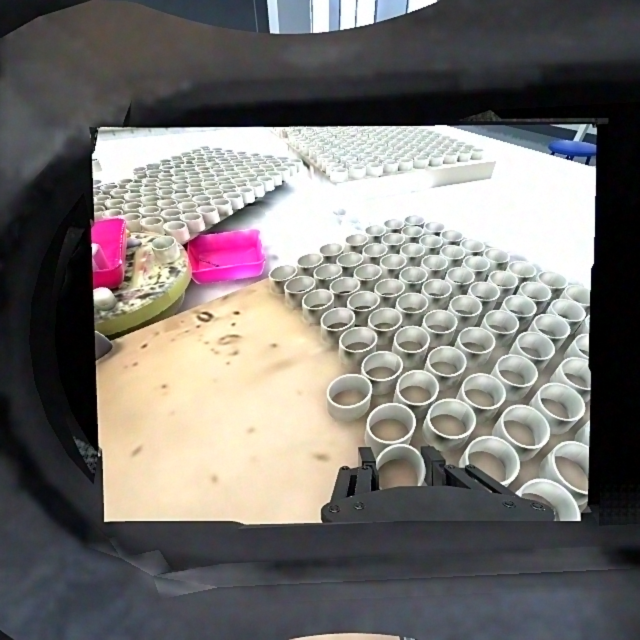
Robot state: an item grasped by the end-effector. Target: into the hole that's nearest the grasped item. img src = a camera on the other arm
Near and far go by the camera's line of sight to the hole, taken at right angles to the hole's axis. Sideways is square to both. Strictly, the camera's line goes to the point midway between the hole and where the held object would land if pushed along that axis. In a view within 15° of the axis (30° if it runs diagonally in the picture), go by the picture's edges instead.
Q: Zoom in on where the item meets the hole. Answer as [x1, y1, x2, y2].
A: [60, 130, 160, 230]
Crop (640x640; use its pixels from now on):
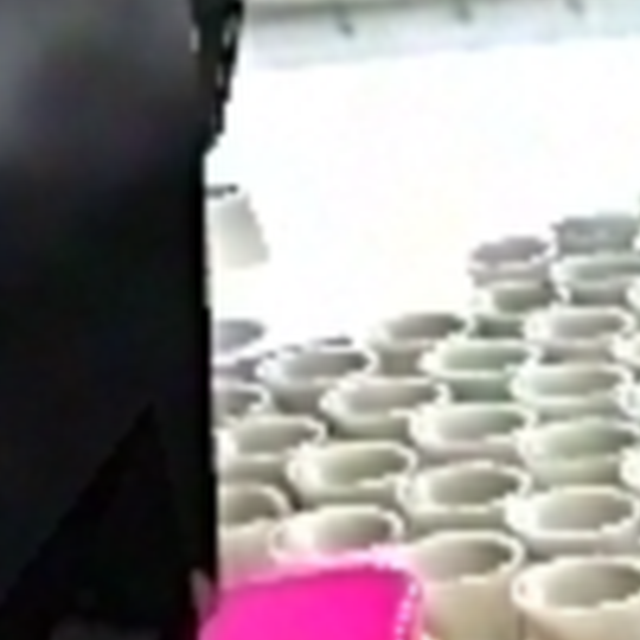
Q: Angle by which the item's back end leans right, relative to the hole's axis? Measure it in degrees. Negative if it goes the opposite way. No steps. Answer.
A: 3
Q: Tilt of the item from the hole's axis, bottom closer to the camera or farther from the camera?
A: Closer
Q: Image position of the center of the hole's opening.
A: (207, 336)
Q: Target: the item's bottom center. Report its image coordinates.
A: (216, 262)
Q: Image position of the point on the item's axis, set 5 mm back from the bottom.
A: (208, 243)
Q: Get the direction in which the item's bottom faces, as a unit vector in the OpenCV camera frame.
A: [0.00, 0.81, 0.59]
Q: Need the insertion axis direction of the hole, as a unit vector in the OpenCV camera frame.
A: [0.01, 0.75, 0.66]
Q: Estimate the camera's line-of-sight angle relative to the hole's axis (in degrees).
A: 75°
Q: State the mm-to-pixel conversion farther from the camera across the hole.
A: 1.0
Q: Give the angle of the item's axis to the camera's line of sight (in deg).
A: 81°
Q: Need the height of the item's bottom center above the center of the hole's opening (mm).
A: 19.6 mm
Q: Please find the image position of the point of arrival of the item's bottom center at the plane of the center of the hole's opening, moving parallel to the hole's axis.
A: (248, 334)
